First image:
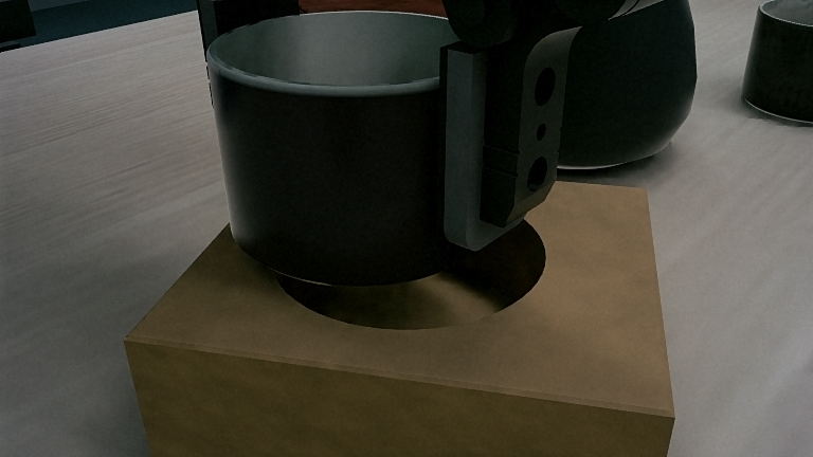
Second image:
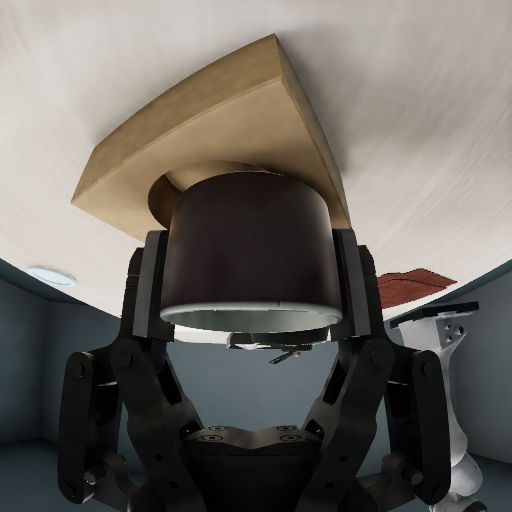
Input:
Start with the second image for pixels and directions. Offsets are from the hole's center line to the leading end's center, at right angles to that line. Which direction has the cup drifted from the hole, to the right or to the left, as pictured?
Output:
It has drifted to the right.
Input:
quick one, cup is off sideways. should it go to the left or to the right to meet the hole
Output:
to the left
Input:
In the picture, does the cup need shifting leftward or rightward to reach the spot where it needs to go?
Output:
It needs shifting leftward.
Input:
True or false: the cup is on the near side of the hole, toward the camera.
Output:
True
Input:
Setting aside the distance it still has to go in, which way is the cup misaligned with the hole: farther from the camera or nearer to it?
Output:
Nearer
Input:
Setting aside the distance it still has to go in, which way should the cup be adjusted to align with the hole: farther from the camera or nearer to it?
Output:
Farther
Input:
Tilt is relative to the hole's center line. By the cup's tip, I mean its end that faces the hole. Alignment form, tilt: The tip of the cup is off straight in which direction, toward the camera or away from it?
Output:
The tip is off straight by 2° toward the camera.
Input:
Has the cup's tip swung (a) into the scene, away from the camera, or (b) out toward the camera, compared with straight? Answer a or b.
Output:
b
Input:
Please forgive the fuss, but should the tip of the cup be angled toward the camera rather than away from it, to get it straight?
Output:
No
